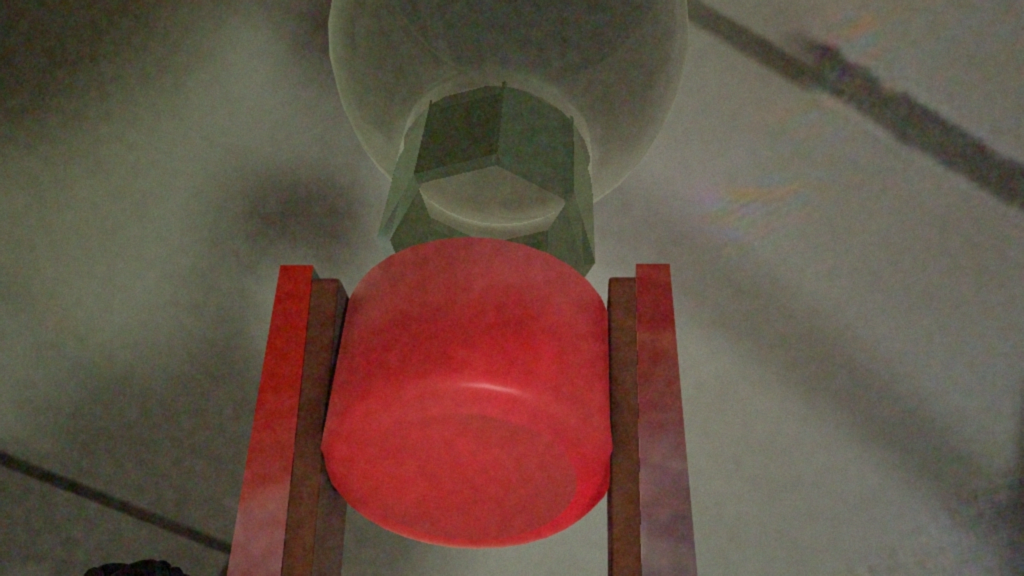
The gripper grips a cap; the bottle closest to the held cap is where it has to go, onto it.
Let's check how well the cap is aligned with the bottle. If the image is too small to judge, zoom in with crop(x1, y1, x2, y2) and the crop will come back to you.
crop(260, 20, 720, 480)
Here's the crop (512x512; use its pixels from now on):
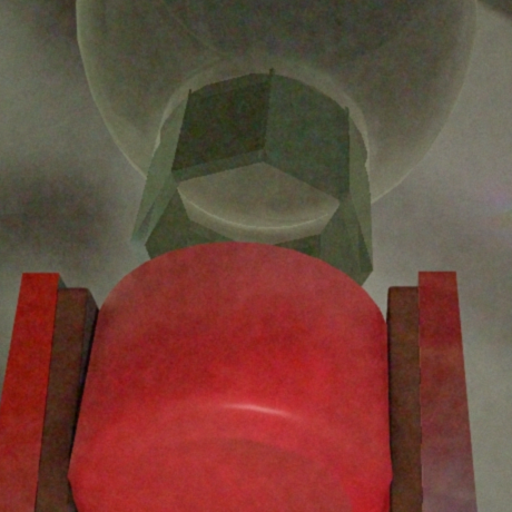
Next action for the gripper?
Tilt the cap's back end 12° closer to the camera, pivoting on its leading end. Move the cap 7 mm closer to the camera. Then push it straight on.
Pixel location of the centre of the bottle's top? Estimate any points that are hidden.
x=251, y=256
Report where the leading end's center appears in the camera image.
x=243, y=334
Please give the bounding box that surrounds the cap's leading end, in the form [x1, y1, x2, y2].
[103, 231, 384, 422]
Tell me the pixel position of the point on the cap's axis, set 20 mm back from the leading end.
x=231, y=487
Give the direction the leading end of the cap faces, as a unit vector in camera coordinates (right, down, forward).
[0.04, -0.72, 0.69]
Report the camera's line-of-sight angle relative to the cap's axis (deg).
48°
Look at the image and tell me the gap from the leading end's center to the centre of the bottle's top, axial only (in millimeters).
4 mm
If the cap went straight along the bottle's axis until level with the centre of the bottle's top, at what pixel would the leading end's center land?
x=246, y=312
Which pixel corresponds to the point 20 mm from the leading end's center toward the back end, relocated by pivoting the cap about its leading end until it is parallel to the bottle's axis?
x=230, y=459
